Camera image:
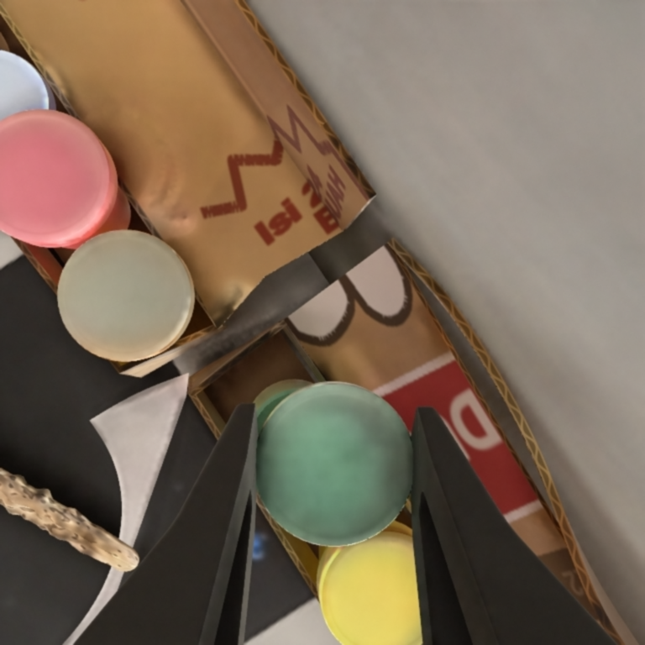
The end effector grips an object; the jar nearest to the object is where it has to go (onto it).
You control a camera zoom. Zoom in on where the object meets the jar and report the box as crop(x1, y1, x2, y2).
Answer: crop(160, 290, 450, 580)
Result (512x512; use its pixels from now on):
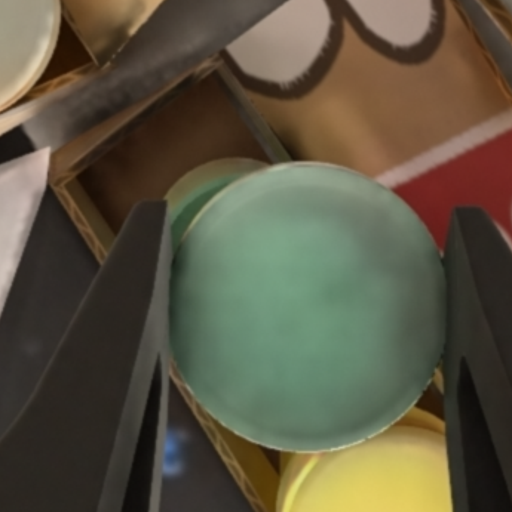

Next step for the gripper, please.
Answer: Swing the object's tail end 4 degrees right, pivoting on its leading end. Shift the object 4.8 mm left. Then guide it straight on.
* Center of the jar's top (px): (246, 267)
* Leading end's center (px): (304, 296)
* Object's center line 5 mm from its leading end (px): (306, 302)
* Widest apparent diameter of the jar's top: 189 px
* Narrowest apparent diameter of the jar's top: 184 px
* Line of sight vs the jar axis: 10 degrees
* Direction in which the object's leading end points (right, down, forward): [-0.03, 0.05, 1.00]

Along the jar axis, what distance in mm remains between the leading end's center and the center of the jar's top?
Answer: Can't tell exactly from nearly end-on: about 16 to 33 mm. A look from the side would help.
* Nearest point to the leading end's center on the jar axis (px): (262, 303)
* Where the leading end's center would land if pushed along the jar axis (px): (282, 261)
